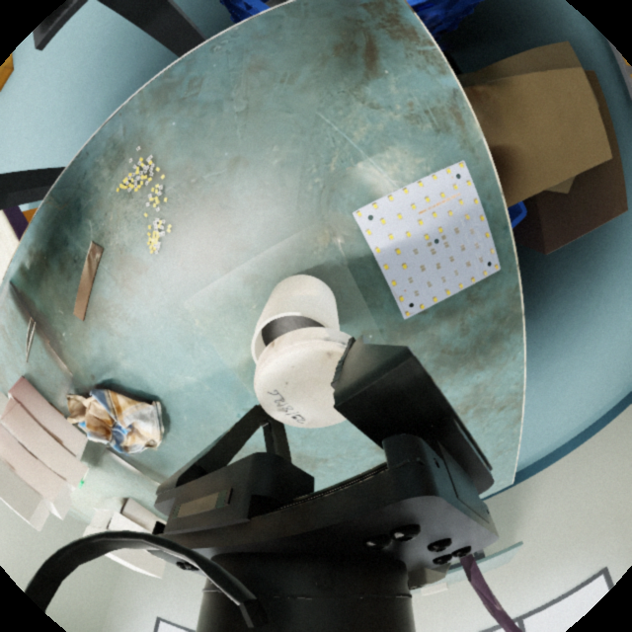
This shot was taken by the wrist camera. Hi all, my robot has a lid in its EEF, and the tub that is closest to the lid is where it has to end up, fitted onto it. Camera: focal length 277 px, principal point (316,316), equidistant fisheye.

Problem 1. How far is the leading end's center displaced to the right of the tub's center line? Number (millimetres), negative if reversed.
11
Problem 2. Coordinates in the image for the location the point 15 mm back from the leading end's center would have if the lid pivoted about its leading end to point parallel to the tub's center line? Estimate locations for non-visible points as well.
(312,391)
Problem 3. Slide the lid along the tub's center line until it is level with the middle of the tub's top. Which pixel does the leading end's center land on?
(313,358)
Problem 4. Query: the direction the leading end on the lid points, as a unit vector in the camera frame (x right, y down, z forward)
[-0.08, -0.51, 0.85]
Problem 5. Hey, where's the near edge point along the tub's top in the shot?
(298,312)
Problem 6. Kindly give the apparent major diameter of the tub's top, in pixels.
90 px
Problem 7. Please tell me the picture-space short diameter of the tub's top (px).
74 px
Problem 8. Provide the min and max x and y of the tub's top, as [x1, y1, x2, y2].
[251, 312, 340, 387]
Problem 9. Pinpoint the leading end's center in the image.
(313,373)
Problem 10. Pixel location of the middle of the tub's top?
(295,353)
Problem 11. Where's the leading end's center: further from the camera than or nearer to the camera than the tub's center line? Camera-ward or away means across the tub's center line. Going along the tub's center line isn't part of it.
further
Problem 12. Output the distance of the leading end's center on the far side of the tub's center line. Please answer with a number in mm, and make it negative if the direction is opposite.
2
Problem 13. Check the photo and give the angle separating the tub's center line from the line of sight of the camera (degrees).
33.8°
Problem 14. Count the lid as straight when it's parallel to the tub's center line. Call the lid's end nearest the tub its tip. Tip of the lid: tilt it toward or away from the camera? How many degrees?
Away, 4.7°
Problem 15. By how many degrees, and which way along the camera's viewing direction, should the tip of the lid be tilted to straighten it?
4.7° away from the camera
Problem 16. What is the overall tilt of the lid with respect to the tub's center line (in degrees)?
7.7°
